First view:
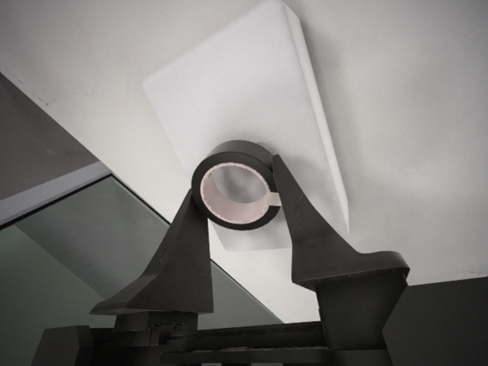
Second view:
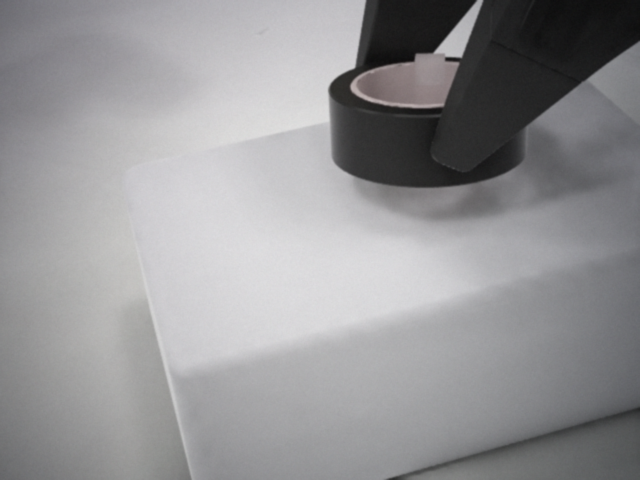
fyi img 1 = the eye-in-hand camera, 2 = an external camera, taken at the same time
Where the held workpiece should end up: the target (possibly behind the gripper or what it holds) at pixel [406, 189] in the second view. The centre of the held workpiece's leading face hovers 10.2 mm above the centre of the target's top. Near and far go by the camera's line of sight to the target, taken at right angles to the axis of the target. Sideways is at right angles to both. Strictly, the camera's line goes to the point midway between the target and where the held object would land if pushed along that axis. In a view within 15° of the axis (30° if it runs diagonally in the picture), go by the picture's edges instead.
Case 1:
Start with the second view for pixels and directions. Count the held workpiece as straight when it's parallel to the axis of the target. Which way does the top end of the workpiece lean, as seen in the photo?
Right
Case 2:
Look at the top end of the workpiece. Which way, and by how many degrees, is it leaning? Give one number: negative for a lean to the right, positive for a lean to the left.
-3°
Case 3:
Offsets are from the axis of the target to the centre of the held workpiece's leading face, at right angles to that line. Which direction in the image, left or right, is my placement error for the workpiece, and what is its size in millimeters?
Right, 6.7 mm
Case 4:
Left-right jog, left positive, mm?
6.7 mm
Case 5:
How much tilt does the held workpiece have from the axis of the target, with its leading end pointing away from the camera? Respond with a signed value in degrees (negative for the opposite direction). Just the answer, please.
-9
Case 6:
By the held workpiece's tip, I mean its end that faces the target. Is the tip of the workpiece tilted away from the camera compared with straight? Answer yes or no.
no
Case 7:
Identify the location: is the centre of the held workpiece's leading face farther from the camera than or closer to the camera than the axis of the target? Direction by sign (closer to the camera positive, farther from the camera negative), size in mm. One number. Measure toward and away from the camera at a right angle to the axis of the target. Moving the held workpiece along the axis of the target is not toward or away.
-2.1
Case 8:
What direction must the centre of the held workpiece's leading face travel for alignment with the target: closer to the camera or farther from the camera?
closer
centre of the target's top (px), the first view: (243,163)
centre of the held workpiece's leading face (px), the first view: (241,179)
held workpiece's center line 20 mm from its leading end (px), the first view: (234,195)
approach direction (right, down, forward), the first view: [0.35, -0.44, 0.83]
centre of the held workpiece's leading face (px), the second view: (428,152)
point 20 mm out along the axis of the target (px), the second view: (402,127)
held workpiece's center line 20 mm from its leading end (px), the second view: (427,83)
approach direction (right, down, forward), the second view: [0.11, 0.82, 0.56]
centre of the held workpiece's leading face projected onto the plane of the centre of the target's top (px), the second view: (430,183)
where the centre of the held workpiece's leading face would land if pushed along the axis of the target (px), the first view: (246,172)
